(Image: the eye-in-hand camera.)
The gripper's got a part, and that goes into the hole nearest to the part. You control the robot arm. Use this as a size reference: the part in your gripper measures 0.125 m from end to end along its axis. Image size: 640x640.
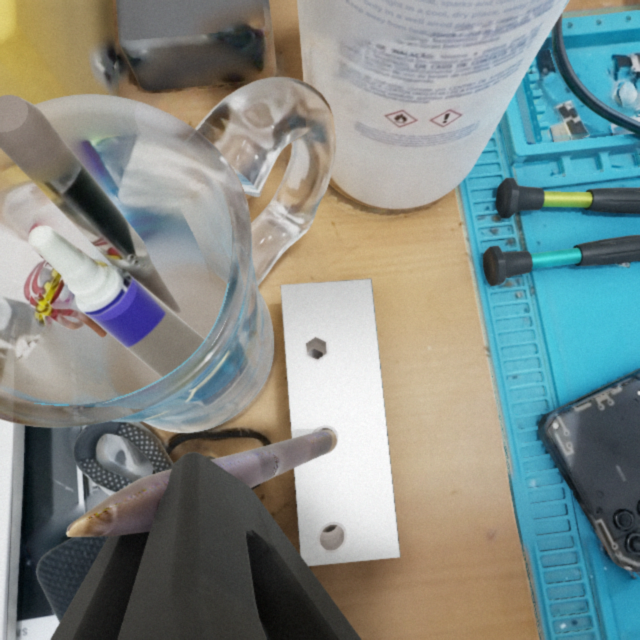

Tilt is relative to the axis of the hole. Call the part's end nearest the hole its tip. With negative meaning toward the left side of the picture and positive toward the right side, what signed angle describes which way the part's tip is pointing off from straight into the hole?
+15°
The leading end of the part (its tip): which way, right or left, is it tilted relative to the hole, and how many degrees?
Right, 15°
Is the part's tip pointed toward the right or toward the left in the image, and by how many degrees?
Toward the right, 15°
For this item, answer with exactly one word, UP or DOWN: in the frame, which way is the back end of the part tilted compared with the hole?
DOWN
